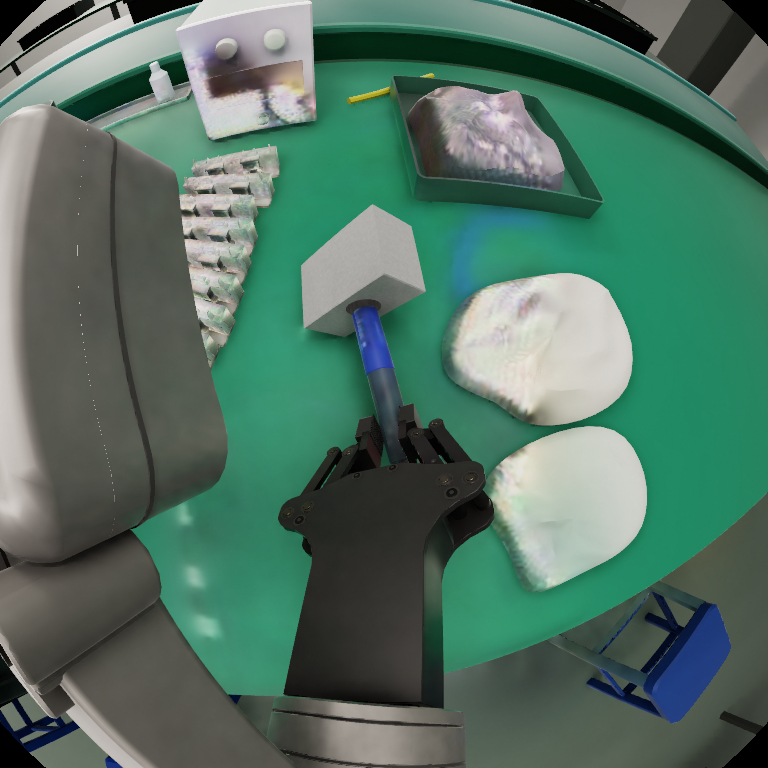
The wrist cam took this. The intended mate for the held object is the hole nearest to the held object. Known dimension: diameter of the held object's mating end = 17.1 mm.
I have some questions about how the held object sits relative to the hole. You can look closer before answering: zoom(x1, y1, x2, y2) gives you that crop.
zoom(300, 260, 430, 390)
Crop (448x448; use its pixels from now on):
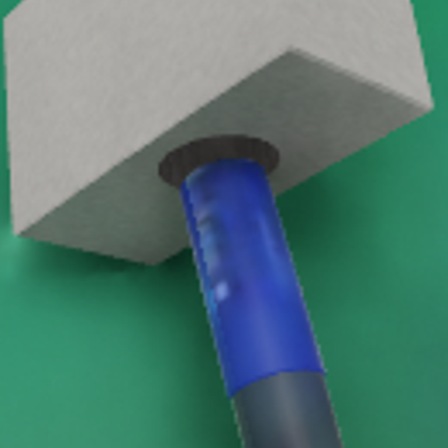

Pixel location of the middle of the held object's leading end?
(221, 178)

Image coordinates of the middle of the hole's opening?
(219, 164)

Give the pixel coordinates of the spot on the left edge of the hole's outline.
(158, 173)

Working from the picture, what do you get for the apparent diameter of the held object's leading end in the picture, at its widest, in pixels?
89

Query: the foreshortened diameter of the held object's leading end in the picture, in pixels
41

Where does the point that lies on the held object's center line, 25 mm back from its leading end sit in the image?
(253, 298)

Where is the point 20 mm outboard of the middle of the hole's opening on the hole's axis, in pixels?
(231, 264)

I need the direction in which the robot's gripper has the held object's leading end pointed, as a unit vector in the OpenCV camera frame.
[-0.25, -0.93, 0.27]

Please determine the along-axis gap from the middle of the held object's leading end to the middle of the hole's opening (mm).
1.2

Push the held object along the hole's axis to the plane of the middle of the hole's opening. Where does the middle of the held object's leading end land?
(220, 172)

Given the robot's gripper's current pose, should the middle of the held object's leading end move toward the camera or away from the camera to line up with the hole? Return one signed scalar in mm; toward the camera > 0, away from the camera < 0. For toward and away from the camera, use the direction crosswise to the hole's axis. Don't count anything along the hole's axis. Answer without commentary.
3.1

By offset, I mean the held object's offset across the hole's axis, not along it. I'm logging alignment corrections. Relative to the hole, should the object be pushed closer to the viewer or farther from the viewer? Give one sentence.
It should be pushed closer to the viewer.

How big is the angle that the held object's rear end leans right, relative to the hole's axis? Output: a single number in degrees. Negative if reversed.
7
